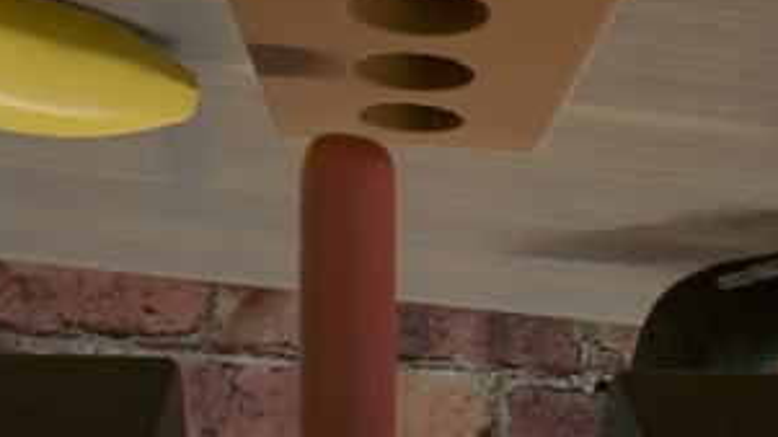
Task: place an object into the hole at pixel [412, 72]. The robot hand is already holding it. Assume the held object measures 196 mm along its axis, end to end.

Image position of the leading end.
(347, 137)

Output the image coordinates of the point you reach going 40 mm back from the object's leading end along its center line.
(324, 408)

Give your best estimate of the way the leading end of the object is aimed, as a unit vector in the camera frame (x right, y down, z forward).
[0.10, -0.90, 0.43]

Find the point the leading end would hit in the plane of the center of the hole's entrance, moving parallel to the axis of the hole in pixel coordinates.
(352, 65)

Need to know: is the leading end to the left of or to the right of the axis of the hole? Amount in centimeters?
Left, 1.0 cm
